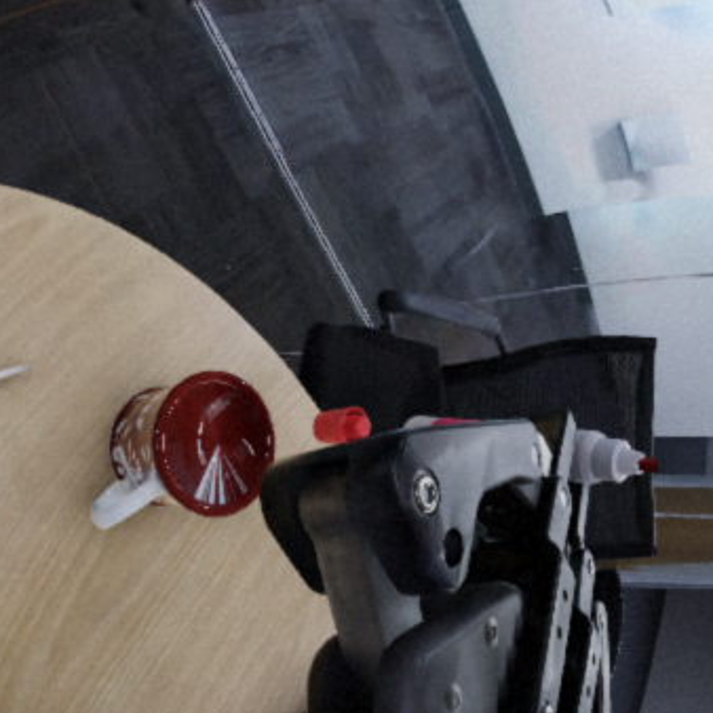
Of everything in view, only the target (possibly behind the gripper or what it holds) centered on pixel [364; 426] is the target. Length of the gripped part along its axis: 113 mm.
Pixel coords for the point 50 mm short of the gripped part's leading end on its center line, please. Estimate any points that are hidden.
(500, 446)
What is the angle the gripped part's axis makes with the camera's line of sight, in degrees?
38°
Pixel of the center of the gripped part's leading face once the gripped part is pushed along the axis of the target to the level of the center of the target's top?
(373, 438)
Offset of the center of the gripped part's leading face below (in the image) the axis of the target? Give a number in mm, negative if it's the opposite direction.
+5.8
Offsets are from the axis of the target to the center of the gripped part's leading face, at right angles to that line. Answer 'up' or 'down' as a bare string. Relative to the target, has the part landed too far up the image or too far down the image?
down
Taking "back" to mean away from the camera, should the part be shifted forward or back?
forward
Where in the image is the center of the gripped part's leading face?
(416, 436)
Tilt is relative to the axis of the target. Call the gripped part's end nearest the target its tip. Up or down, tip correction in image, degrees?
Down 5°
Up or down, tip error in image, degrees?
Up 5°
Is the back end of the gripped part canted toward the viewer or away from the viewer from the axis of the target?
toward
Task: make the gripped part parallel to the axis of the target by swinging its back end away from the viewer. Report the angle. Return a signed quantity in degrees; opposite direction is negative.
+16
